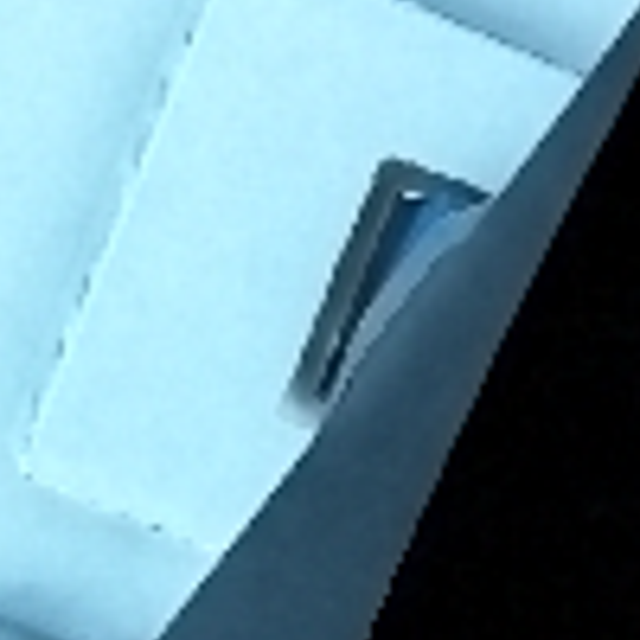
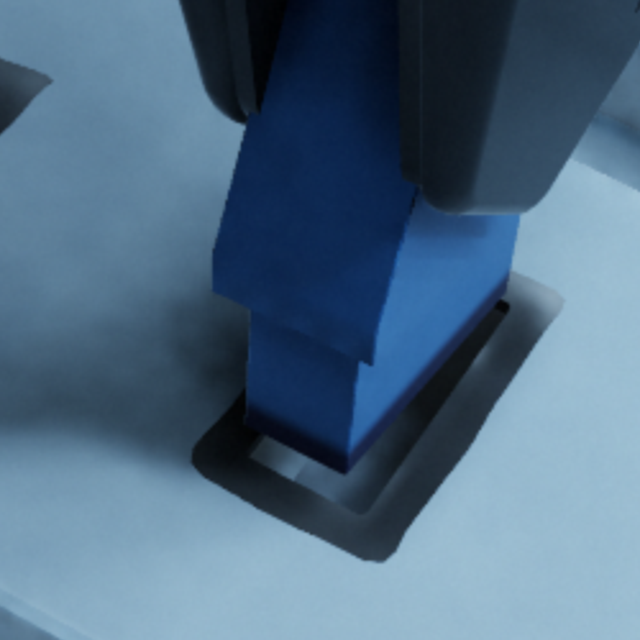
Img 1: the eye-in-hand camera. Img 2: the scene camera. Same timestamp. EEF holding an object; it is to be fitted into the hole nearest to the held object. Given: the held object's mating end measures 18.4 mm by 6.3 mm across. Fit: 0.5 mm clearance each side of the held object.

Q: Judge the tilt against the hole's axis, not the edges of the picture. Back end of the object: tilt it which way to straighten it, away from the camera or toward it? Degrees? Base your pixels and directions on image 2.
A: Toward the camera, 3.6°

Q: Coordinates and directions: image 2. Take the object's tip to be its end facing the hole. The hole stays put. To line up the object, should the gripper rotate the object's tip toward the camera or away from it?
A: Rotate the tip 3.6° away from the camera.

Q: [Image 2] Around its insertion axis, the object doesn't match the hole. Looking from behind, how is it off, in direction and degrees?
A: Clockwise by 3.4°

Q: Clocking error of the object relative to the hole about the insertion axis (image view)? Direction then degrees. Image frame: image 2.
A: CW 3.4 deg

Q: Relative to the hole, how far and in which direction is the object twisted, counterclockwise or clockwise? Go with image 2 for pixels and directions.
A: It's twisted 3.4° clockwise.

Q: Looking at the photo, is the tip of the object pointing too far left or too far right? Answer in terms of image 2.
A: It's pointing too far right.
